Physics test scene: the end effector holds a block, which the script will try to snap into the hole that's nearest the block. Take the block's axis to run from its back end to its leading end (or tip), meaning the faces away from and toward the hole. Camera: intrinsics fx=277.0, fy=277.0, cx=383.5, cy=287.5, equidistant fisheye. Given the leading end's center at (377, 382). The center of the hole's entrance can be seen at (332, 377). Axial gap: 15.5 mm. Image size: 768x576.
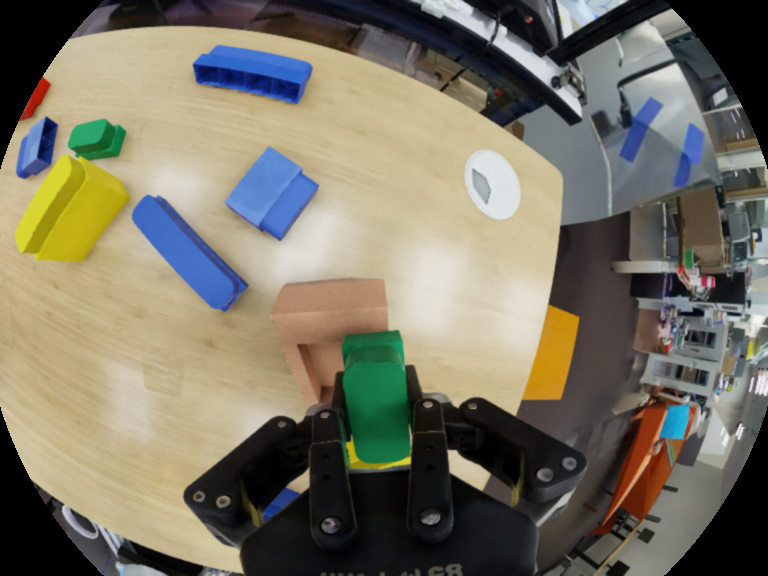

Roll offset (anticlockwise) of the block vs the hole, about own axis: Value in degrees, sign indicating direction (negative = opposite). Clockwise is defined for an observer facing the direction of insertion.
1
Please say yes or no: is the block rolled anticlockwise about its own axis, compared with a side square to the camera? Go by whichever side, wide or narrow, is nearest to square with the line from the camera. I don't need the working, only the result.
yes
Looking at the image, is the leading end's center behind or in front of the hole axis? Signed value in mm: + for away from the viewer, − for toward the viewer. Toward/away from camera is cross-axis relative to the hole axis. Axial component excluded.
-16
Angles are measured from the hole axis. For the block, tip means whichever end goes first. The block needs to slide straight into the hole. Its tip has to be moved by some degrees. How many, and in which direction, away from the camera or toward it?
25 degrees, toward the camera.
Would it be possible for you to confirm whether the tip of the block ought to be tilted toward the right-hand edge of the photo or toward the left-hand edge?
It ought to be tilted toward the left-hand edge.
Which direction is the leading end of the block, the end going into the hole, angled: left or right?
right
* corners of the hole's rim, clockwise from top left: (296, 344), (350, 341), (362, 402), (319, 404)
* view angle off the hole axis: 51 deg
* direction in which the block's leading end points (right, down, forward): [-0.04, -0.13, 0.99]
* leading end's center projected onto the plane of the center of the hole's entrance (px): (376, 363)
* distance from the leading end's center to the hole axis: 33 mm
